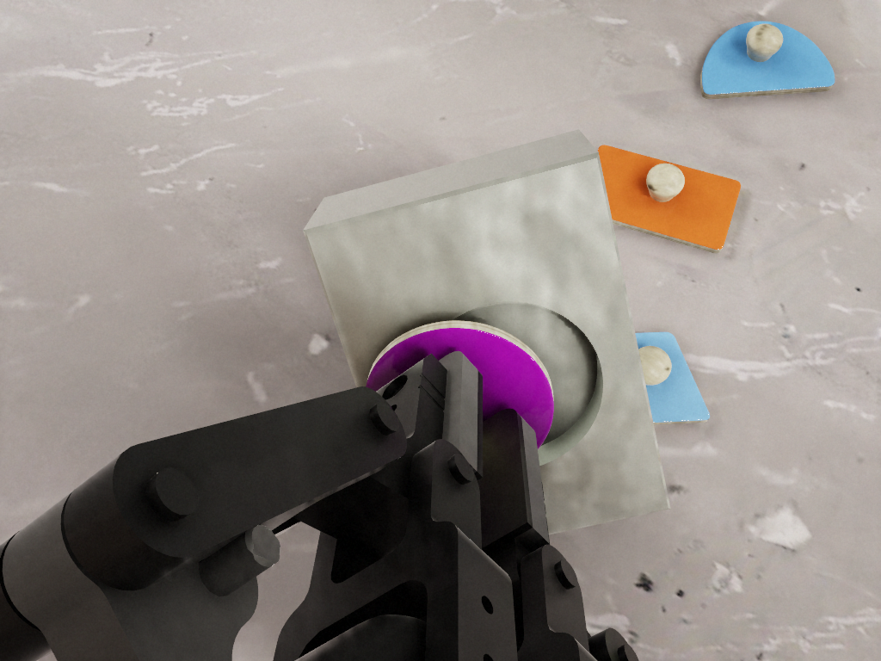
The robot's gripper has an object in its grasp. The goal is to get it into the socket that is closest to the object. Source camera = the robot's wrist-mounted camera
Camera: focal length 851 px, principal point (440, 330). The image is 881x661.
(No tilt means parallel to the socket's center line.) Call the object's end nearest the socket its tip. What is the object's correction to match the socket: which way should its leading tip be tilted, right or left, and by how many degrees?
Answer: Left, 4 degrees
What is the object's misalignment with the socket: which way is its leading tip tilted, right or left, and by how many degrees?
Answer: Right, 4 degrees
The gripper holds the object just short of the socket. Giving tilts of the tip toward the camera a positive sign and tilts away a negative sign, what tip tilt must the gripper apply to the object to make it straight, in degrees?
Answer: -10°
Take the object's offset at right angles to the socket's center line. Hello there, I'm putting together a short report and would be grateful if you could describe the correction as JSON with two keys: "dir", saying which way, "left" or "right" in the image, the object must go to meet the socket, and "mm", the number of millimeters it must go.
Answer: {"dir": "right", "mm": 11.4}
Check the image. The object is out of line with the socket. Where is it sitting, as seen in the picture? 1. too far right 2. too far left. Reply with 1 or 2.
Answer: 2
